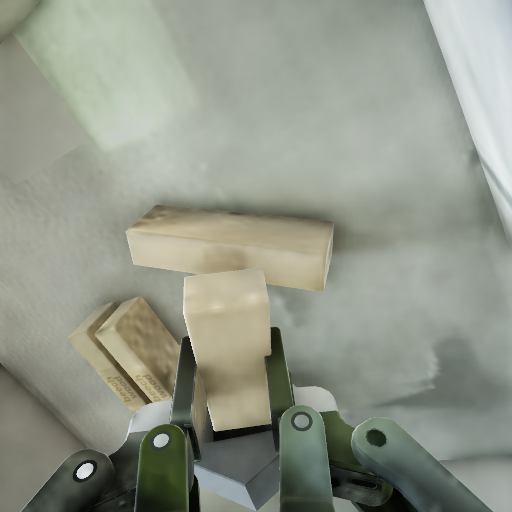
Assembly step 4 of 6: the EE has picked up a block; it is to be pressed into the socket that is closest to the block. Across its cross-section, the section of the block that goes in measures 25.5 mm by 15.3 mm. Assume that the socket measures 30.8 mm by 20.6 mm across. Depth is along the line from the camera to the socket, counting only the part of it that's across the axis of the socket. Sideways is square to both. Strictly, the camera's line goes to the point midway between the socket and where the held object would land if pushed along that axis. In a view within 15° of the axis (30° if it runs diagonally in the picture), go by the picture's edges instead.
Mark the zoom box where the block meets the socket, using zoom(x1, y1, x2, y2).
zoom(100, 240, 320, 460)
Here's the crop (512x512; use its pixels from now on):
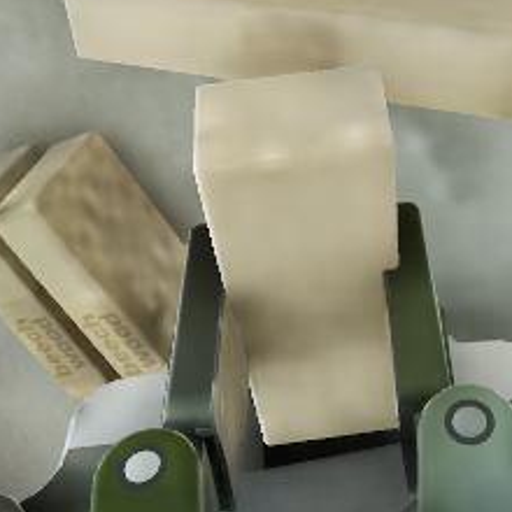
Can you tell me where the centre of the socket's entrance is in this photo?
(320,402)
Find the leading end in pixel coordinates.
(331,397)
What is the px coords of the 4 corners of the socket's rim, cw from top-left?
(237,367), (394,336), (412,440), (240,474)
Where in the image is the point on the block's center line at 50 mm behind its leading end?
(299,234)
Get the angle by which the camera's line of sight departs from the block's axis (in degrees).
27 deg
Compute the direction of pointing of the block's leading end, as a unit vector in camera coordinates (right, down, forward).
[0.07, 0.74, 0.67]
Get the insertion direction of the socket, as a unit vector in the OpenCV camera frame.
[0.15, 0.74, 0.66]
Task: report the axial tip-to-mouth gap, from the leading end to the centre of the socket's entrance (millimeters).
2 mm
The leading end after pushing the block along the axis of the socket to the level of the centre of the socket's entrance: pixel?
(333,403)
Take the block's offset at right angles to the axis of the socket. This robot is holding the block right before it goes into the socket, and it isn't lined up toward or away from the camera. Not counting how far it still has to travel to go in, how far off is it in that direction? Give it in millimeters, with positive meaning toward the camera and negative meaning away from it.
+1 mm
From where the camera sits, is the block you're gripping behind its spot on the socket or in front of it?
In front
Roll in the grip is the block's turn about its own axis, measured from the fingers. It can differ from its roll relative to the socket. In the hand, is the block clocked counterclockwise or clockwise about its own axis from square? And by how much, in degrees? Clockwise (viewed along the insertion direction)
counterclockwise, 2 deg
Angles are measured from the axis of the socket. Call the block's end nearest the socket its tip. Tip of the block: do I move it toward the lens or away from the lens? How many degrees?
Toward the lens, 2°
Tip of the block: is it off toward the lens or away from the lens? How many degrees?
Away from the lens, 2°
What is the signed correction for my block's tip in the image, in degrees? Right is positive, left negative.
4°
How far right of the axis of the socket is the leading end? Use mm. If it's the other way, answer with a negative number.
+2
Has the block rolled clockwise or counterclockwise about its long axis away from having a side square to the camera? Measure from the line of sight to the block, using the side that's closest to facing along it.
clockwise
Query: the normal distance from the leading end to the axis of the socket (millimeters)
2 mm
